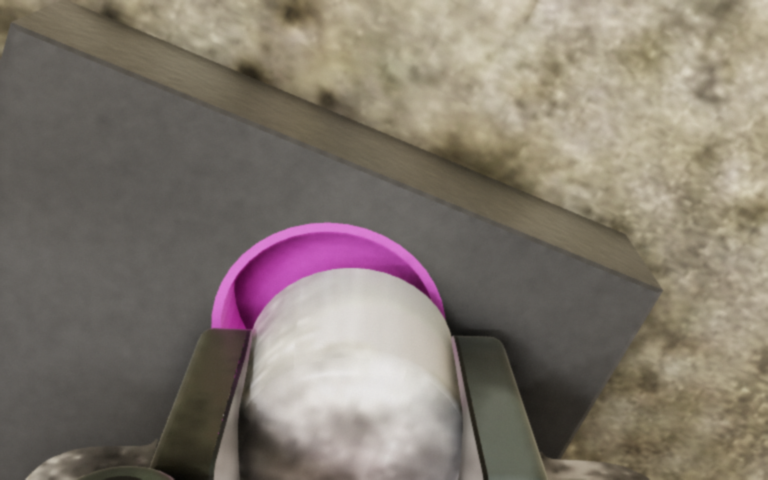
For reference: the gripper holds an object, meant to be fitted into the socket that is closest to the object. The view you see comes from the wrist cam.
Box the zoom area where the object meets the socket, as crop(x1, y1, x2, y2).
crop(120, 20, 580, 480)
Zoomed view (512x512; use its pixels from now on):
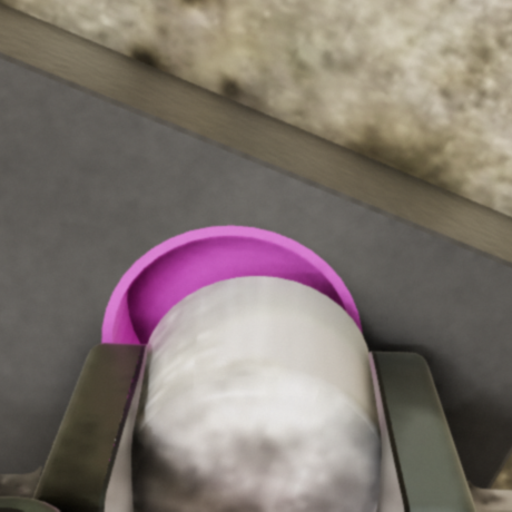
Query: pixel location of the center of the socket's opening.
[232, 347]
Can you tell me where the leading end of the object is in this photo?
[257, 377]
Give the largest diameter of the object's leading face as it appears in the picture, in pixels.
229 px
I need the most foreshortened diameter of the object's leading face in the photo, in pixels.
192 px
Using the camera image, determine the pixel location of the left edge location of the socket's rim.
[111, 338]
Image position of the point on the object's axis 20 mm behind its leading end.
[256, 481]
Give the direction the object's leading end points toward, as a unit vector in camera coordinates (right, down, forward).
[-0.03, -0.44, 0.90]
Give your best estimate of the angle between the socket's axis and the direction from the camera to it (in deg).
28°
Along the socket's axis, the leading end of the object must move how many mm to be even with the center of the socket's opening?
5 mm
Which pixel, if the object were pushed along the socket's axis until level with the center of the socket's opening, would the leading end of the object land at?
[258, 359]
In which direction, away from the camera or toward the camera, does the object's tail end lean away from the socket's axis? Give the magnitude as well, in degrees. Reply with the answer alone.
Away, 3°
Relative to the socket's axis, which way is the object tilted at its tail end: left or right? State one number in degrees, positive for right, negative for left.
2
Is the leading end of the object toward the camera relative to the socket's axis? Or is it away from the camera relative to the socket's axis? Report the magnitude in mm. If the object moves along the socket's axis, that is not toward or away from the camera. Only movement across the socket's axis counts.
Away, 2 mm
